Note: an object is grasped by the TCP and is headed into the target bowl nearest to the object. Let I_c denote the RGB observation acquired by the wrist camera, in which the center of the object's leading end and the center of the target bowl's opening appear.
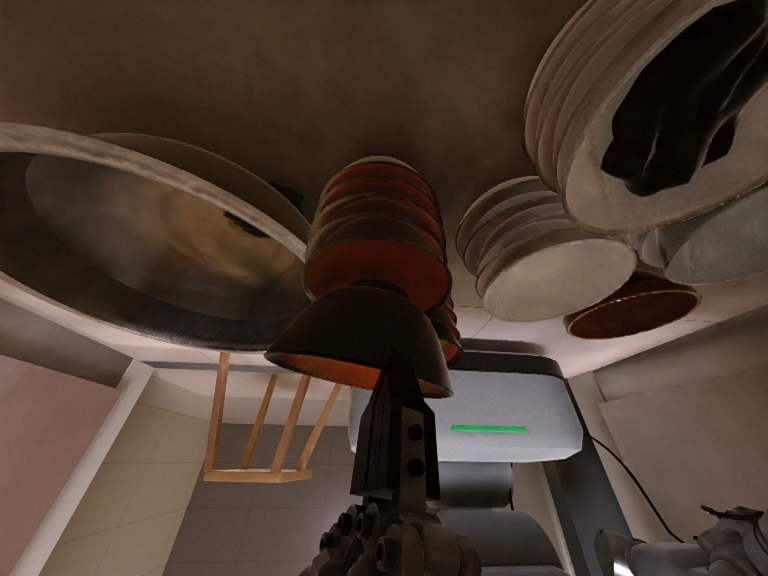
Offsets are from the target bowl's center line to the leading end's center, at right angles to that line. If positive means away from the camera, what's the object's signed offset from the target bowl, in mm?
-5 mm

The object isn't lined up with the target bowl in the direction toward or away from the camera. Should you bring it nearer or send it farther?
Farther

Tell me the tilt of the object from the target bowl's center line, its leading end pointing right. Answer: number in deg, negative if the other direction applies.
10.0

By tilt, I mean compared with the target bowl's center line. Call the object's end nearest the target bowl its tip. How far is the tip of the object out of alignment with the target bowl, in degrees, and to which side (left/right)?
10.0 degrees, right

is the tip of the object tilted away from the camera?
no

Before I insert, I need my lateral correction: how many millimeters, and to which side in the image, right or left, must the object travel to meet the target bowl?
2 mm, left
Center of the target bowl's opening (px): [376, 291]
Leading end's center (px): [378, 295]
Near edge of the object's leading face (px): [378, 279]
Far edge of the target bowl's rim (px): [376, 324]
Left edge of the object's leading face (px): [348, 290]
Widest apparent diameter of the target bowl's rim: 144 px
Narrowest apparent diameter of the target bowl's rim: 84 px
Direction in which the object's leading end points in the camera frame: [0.19, -0.85, 0.49]
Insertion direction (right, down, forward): [0.01, -0.81, 0.58]
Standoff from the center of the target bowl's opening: 8 mm
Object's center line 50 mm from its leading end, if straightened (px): [376, 356]
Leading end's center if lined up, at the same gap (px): [376, 299]
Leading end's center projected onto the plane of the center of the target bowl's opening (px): [379, 288]
